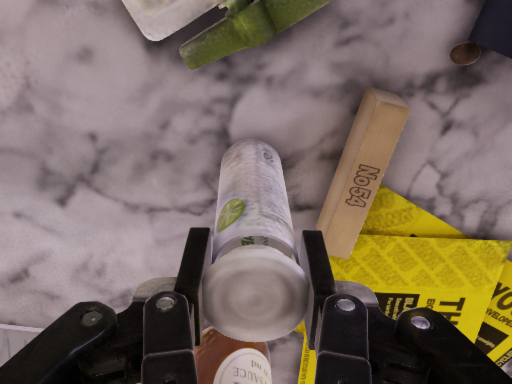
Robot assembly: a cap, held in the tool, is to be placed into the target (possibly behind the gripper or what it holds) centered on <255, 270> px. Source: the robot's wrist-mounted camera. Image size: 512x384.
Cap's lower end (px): [254, 279]
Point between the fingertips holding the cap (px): [254, 249]
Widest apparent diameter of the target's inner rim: 83 px
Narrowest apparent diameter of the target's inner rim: 66 px
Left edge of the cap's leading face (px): [213, 280]
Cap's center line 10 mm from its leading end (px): [254, 299]
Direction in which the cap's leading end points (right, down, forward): [0.00, -0.45, 0.89]
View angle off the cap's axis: 37.1 deg
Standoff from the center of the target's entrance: 3 mm
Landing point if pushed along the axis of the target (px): [254, 274]
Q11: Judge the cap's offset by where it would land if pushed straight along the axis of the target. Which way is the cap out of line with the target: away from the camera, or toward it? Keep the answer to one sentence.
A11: It is out of line away from the camera.
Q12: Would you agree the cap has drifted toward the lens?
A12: No
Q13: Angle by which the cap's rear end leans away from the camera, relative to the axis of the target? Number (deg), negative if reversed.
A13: -1.5
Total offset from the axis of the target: 2 mm
